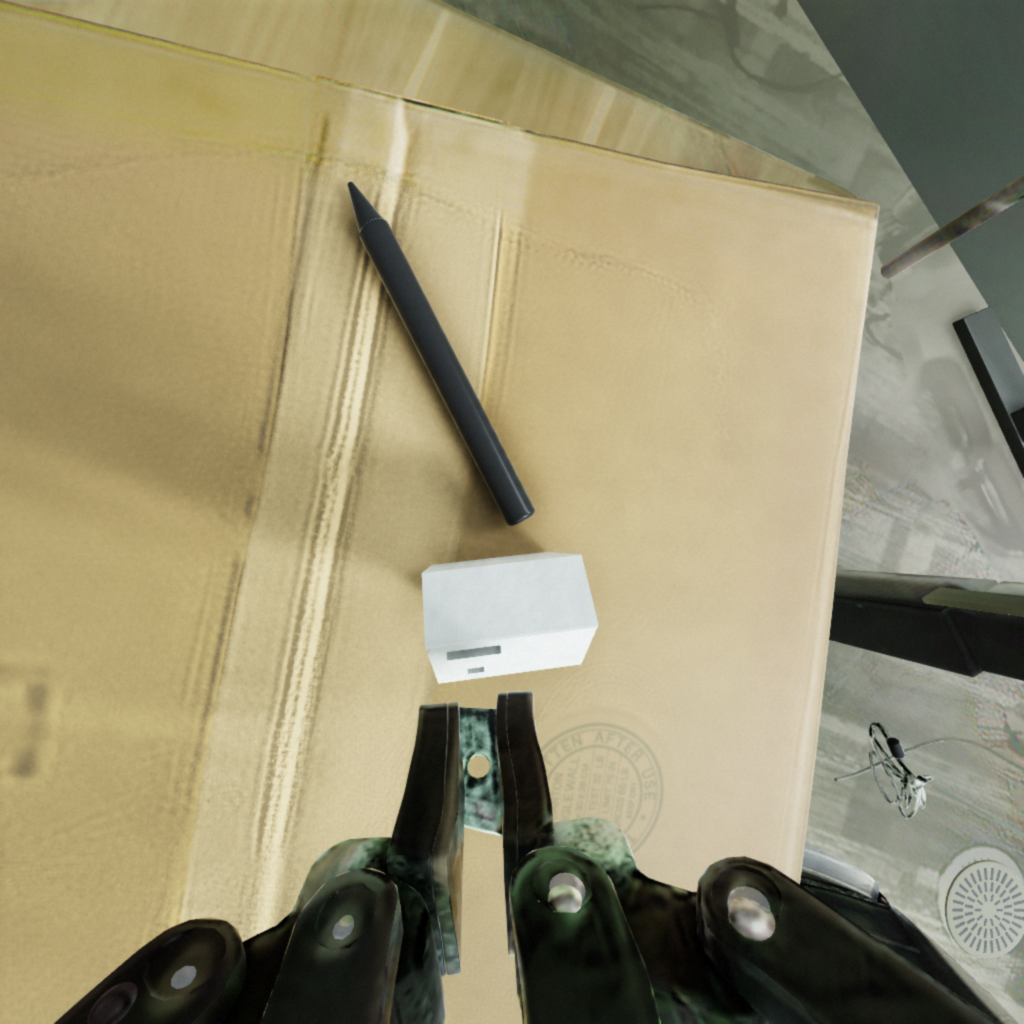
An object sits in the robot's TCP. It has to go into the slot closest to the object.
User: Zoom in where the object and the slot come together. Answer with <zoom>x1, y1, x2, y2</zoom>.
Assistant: <zoom>290, 570, 630, 910</zoom>
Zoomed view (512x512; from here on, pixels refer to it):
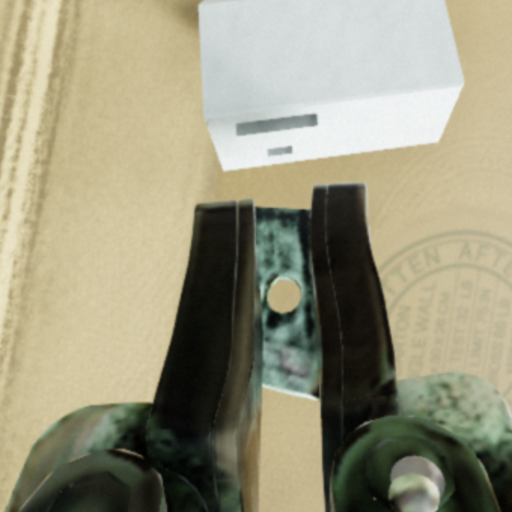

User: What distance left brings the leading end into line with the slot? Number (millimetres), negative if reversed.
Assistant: -0.5

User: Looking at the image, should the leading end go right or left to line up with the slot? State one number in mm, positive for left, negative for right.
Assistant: -0.5

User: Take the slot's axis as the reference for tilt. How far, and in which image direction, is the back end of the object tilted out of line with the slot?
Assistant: 4° to the left

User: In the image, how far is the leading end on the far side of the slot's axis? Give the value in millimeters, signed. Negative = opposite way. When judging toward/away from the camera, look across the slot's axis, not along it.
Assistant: 1.8

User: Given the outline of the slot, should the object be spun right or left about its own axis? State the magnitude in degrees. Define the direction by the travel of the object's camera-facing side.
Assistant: 1 deg right

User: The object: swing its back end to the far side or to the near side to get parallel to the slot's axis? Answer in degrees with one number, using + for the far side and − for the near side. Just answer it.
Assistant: 5

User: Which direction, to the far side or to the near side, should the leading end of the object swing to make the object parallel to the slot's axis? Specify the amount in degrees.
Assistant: 5 deg to the near side
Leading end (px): (281, 205)
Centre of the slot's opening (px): (276, 124)
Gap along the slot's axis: 11.8 mm
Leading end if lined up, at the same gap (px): (284, 202)
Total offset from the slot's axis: 1.9 mm
